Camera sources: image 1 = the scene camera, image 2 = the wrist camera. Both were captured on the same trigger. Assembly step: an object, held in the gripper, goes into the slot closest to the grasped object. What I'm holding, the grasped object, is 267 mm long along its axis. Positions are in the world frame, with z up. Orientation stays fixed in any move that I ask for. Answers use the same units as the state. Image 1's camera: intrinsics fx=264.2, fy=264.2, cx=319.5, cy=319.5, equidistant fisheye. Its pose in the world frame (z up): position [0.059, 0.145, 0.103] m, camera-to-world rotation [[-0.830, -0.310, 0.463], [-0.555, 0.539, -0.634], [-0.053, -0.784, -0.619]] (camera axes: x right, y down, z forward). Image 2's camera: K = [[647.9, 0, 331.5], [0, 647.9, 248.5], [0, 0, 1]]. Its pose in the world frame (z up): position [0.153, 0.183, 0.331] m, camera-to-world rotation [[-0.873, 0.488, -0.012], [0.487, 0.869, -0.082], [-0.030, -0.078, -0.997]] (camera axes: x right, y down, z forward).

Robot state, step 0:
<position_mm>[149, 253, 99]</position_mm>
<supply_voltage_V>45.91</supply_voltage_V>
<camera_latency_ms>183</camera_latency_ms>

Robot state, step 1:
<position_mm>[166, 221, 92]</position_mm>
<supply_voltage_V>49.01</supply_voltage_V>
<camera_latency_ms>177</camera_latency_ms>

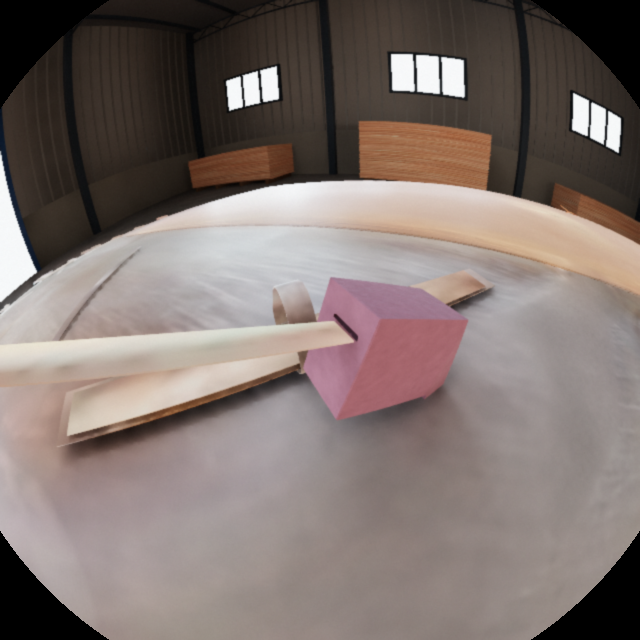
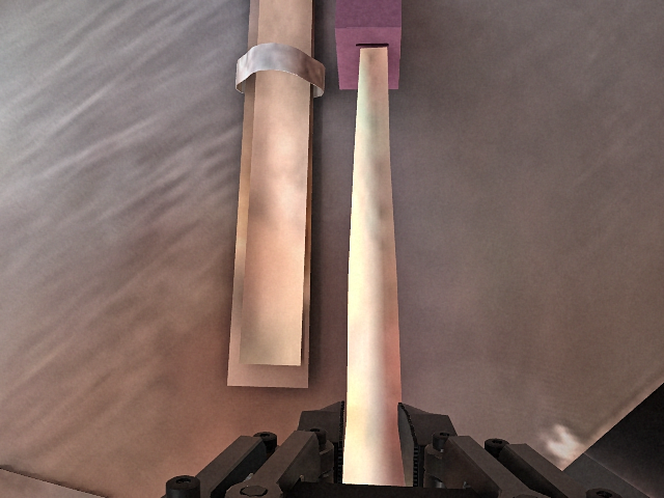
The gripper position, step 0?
[149, 253, 99]
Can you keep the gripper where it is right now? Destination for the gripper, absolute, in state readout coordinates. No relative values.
[166, 221, 92]
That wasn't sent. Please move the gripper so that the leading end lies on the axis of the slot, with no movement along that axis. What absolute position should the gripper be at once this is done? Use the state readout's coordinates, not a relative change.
[166, 220, 93]
